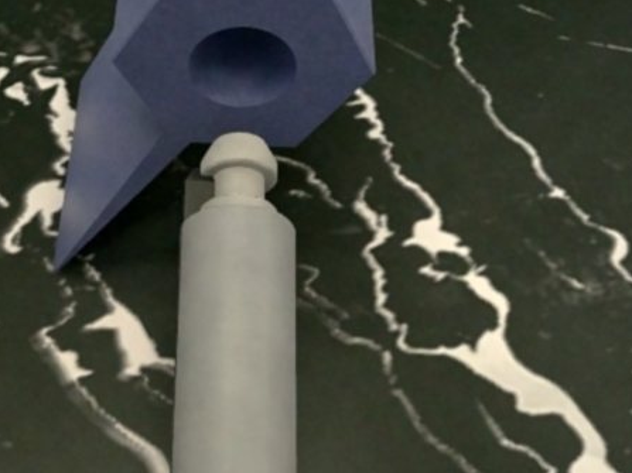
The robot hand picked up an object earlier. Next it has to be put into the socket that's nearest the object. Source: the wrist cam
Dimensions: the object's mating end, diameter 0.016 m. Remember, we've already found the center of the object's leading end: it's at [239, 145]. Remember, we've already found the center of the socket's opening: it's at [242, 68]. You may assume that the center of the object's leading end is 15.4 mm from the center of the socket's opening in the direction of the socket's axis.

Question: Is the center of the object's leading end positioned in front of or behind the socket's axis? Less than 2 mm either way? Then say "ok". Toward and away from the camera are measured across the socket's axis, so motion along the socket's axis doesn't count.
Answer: ok
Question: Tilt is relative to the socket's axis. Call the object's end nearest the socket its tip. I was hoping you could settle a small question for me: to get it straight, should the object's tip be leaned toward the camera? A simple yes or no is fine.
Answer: No
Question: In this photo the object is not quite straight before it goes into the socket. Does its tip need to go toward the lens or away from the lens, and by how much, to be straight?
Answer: Away from the lens, 9°
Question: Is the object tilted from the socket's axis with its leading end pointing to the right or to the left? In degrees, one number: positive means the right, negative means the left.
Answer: -1
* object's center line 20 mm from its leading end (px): [236, 269]
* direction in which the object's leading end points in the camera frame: [0.04, -0.92, 0.39]
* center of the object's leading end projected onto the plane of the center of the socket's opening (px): [241, 69]
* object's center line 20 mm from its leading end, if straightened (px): [235, 257]
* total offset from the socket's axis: 0.2 mm
